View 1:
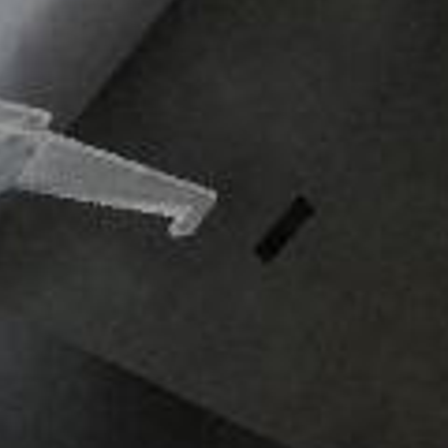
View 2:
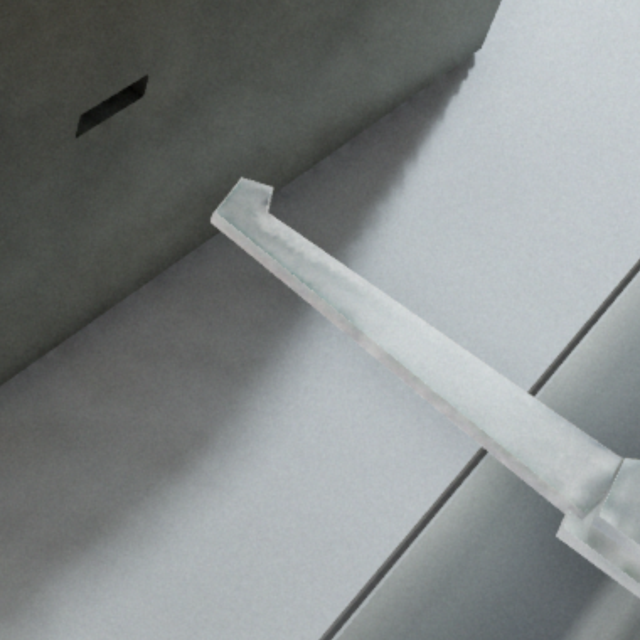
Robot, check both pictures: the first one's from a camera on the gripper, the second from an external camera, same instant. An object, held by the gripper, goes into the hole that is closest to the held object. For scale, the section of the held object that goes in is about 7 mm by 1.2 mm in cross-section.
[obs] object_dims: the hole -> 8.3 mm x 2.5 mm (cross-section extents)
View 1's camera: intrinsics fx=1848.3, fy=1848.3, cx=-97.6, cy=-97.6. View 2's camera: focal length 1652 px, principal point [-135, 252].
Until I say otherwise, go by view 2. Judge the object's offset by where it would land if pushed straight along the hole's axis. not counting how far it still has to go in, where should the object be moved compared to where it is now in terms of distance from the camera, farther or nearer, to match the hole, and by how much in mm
nearer, 3.1 mm
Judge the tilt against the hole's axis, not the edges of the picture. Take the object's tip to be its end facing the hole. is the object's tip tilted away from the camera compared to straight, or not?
yes
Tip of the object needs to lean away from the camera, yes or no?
No
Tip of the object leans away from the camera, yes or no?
Yes
